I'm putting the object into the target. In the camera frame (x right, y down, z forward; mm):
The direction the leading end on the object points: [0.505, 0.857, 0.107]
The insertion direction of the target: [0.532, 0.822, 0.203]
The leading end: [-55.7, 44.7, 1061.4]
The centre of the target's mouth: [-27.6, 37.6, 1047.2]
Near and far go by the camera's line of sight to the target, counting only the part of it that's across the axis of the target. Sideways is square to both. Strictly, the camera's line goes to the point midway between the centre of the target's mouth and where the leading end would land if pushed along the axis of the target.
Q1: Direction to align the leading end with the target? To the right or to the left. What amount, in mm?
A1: Right, 26.5 mm

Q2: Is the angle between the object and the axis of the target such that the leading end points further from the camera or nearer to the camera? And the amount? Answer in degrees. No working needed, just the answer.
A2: Nearer, 5.4°

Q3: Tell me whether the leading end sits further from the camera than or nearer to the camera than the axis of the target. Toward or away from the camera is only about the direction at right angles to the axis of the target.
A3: Further

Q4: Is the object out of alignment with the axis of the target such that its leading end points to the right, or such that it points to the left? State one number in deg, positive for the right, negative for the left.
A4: -2.7
